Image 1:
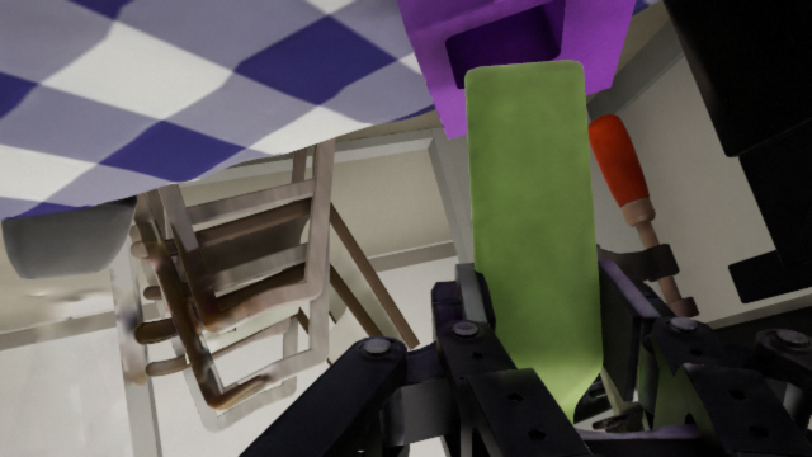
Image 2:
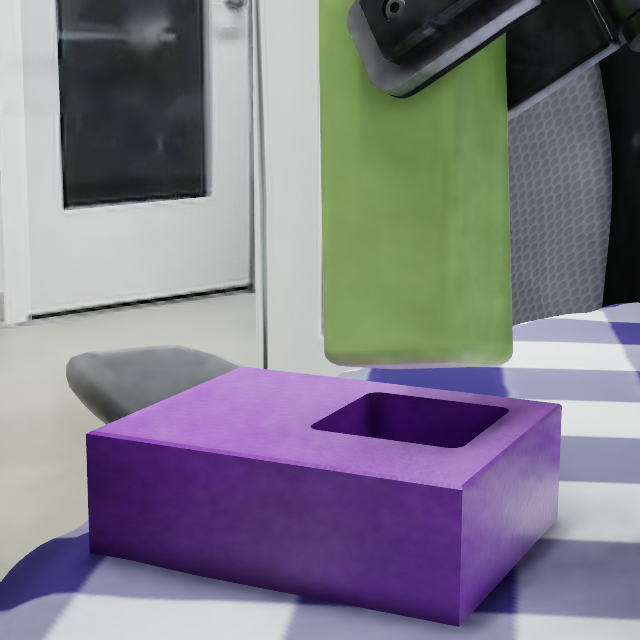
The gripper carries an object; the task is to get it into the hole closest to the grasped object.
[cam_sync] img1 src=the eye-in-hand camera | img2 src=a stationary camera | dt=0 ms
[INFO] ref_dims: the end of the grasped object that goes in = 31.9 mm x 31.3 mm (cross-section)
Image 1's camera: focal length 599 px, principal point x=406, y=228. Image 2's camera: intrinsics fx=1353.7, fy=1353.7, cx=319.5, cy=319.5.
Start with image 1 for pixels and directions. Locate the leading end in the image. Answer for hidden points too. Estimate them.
x=519, y=79
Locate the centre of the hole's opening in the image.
x=506, y=48
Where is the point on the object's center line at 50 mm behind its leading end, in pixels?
x=529, y=250
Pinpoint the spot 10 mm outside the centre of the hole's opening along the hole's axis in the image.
x=516, y=77
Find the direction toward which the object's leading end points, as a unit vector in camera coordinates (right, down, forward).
[-0.04, -1.00, 0.09]
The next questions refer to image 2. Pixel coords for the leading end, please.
x=420, y=366
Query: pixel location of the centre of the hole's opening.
x=412, y=418
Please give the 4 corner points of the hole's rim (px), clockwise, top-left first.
x=305, y=428, x=371, y=391, x=513, y=408, x=459, y=449
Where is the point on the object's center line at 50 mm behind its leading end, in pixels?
x=415, y=132
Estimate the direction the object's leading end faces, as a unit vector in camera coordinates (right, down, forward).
[0.01, 1.00, -0.07]
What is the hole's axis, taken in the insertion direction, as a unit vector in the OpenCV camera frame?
[0.00, 0.98, 0.20]
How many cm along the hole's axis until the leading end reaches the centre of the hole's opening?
1.17 cm
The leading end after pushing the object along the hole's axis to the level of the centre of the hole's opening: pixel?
x=419, y=419
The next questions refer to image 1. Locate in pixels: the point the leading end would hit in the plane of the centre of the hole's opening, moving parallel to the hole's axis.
x=507, y=44
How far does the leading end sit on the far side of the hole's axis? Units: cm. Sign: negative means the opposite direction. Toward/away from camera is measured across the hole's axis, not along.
-0.18
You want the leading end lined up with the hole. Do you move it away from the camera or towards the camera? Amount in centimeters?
Away, 0.18 cm
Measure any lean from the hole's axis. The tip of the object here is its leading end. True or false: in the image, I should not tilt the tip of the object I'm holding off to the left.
False
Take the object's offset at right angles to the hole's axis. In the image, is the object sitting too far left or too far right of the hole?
Right
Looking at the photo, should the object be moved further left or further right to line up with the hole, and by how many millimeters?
Further left, 0.7 mm
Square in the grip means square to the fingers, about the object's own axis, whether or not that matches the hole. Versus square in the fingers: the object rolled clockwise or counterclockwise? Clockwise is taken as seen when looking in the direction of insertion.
Counterclockwise
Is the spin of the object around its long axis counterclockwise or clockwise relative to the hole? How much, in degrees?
Clockwise, 4°
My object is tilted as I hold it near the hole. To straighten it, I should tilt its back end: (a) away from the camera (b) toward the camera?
b
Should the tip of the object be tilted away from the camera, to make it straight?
Yes
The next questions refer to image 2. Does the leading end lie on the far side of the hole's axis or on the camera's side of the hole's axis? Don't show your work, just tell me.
Camera's side
